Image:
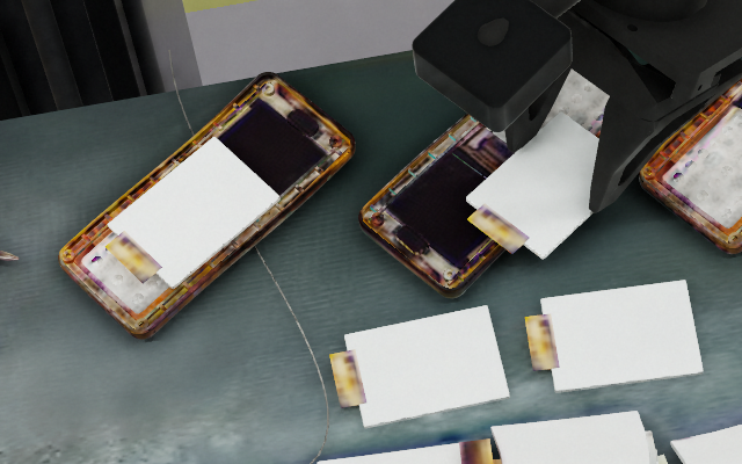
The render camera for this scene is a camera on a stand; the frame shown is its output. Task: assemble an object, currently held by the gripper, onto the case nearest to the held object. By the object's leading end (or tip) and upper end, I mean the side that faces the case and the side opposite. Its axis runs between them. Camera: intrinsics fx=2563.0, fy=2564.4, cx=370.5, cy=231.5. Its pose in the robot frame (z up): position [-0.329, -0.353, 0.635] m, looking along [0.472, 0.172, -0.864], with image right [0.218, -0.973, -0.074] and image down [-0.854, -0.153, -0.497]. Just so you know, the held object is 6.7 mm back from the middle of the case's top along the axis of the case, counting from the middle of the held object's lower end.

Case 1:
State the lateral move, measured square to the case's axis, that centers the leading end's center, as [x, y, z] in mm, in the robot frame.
[12.9, 21.6, 0.0]
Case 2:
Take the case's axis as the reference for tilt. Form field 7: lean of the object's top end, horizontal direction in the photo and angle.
Right, 4°
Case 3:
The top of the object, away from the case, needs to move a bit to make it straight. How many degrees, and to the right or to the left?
4° to the left
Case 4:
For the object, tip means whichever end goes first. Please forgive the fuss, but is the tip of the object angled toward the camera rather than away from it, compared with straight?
Yes
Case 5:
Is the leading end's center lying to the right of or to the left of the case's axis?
Right
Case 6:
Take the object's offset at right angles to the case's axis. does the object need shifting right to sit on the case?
no
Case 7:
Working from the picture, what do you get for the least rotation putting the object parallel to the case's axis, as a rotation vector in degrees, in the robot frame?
[-3, -4, 0]
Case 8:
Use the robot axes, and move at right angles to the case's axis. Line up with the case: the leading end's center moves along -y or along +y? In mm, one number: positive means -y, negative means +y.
-22
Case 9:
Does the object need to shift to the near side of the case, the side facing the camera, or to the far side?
far
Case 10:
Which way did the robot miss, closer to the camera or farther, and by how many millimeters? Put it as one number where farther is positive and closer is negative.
-17 mm
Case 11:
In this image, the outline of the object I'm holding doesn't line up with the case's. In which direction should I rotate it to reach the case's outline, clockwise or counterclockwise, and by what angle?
Clockwise, 2°.
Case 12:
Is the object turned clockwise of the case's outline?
No.
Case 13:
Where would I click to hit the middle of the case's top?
(505, 159)
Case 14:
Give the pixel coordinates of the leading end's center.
(552, 185)
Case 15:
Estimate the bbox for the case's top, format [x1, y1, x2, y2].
[349, 27, 659, 299]
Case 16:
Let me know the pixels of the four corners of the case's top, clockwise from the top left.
(349, 216), (558, 27), (659, 103), (449, 299)
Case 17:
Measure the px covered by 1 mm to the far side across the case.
2.1
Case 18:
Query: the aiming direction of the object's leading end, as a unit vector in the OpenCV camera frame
[0.01, 0.55, 0.84]
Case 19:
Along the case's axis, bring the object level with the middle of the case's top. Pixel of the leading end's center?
(552, 194)
